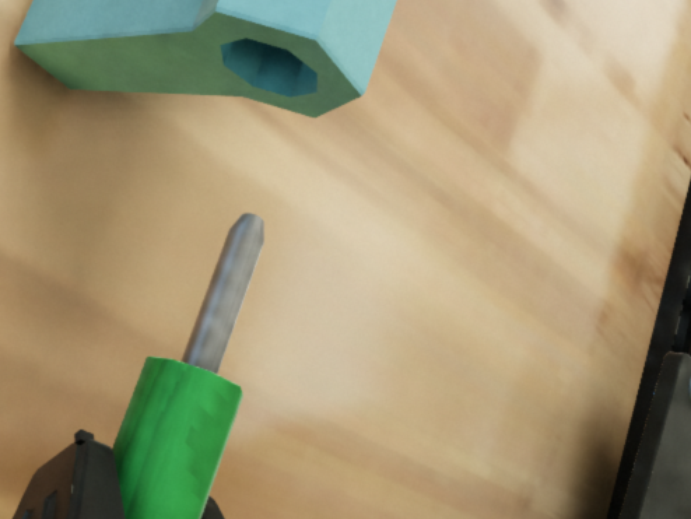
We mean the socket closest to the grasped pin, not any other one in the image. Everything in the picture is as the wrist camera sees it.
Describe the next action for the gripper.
Shift the grasped pin 5 mm to the left and 5 mm toward the viewer. Then push it straight in.

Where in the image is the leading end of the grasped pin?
[253, 216]

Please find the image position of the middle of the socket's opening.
[269, 69]

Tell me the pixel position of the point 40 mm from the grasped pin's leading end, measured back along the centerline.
[152, 497]

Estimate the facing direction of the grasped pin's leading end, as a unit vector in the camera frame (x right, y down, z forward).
[0.32, -0.91, 0.27]

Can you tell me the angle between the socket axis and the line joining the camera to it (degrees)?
64.8°

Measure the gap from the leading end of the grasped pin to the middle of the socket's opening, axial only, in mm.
19 mm

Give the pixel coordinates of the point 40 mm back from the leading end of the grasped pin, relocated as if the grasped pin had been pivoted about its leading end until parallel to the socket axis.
[151, 497]

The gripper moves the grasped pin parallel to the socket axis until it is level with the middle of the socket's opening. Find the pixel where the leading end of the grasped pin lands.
[297, 96]

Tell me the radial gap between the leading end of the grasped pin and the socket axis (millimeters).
7 mm
